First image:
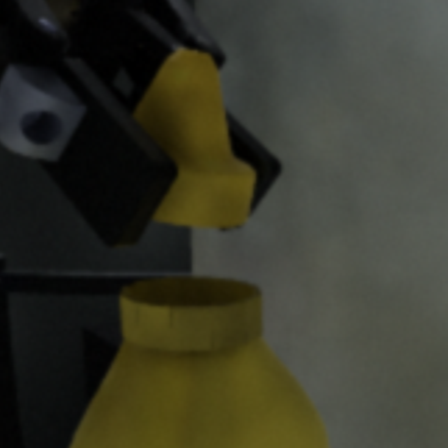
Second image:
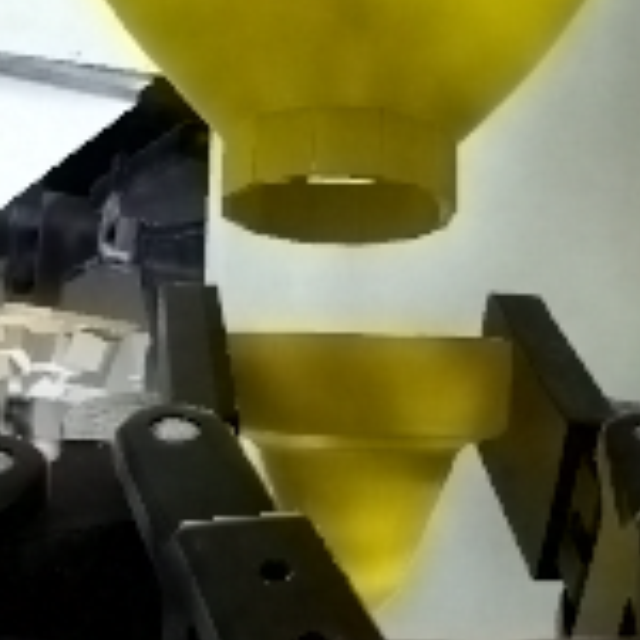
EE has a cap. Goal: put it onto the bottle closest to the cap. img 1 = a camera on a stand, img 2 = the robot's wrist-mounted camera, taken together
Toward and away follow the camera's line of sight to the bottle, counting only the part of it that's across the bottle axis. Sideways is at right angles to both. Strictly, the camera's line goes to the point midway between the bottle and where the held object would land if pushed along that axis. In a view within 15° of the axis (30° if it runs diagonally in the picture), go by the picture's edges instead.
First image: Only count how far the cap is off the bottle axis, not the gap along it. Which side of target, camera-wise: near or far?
Far.
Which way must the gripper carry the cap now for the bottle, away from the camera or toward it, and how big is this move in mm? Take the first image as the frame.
Toward the camera, 6.2 mm.
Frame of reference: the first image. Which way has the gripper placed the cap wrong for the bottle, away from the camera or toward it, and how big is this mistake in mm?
Away from the camera, 6.2 mm.
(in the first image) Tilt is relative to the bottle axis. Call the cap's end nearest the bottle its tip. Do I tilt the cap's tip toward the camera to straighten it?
Yes.
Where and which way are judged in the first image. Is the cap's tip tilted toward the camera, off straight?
No.
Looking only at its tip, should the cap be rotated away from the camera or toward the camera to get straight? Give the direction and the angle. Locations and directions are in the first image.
Toward the camera, 5°
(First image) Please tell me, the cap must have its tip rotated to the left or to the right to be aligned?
To the right.
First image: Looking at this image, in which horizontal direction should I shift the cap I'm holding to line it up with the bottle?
To the right.
